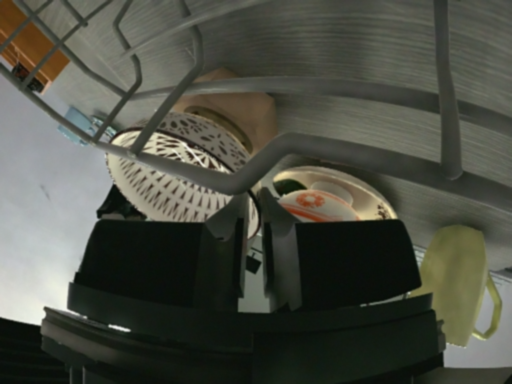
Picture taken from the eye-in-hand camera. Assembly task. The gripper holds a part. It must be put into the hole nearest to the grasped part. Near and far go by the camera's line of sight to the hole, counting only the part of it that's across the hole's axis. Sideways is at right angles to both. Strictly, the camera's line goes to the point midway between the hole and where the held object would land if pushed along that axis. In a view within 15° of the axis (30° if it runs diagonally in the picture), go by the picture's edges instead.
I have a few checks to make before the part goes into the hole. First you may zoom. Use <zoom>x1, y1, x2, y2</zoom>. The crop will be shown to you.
<zoom>140, 80, 290, 230</zoom>
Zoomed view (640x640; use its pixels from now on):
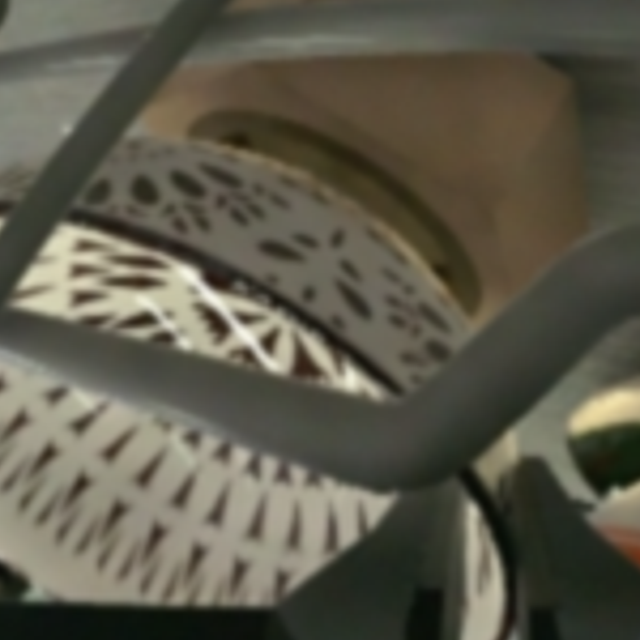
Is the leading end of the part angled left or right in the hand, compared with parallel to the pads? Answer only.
Right
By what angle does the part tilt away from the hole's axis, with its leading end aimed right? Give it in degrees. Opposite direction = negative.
-1
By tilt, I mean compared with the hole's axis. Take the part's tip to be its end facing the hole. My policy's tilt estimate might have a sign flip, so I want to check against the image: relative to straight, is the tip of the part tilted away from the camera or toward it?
The tip is tilted away from the camera.
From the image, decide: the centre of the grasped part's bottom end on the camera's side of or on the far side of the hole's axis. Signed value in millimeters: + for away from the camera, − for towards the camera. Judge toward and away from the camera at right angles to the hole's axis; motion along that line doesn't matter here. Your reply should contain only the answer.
-0.4
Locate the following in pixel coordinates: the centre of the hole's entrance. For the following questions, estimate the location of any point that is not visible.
(327, 227)
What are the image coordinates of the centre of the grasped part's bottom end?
(299, 266)
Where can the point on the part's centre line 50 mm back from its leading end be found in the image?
(179, 463)
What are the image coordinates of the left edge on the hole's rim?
(210, 152)
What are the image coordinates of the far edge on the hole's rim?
(300, 268)
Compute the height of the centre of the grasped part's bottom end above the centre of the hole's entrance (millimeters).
10.0 mm
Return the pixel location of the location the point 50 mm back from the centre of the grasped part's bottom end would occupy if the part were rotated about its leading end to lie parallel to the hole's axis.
(159, 493)
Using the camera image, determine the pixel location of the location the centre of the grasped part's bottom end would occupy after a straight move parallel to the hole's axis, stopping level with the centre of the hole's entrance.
(325, 225)
